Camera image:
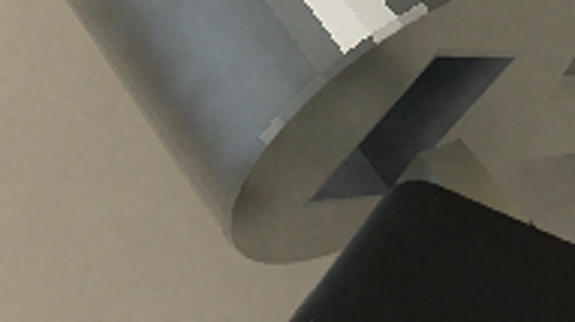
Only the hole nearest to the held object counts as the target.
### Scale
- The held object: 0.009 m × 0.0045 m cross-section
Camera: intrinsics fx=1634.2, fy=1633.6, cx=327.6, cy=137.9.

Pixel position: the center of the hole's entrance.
(412, 129)
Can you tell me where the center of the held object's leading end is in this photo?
(405, 189)
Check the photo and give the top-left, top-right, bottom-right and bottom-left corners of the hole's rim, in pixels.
(436, 55), (515, 57), (392, 193), (309, 201)
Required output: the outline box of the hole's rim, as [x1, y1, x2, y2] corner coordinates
[309, 55, 515, 201]
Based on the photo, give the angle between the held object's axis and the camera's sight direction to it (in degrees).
74
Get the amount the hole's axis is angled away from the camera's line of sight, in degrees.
68
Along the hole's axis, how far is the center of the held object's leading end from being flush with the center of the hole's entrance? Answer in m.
0.0018 m
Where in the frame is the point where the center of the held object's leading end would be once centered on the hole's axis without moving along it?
(428, 149)
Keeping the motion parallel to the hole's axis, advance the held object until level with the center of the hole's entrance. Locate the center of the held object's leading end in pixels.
(391, 169)
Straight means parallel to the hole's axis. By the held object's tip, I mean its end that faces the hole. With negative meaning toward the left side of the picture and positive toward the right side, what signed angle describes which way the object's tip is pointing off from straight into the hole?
-3°
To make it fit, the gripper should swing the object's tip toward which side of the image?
Right
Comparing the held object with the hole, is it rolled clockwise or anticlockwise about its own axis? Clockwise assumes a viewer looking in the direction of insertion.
anticlockwise
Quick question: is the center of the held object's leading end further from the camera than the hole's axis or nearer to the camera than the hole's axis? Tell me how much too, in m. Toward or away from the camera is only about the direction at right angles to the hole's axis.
0.0035 m further
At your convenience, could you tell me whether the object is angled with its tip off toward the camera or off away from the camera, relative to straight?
Toward
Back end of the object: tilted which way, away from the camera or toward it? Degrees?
Away from the camera, 4°
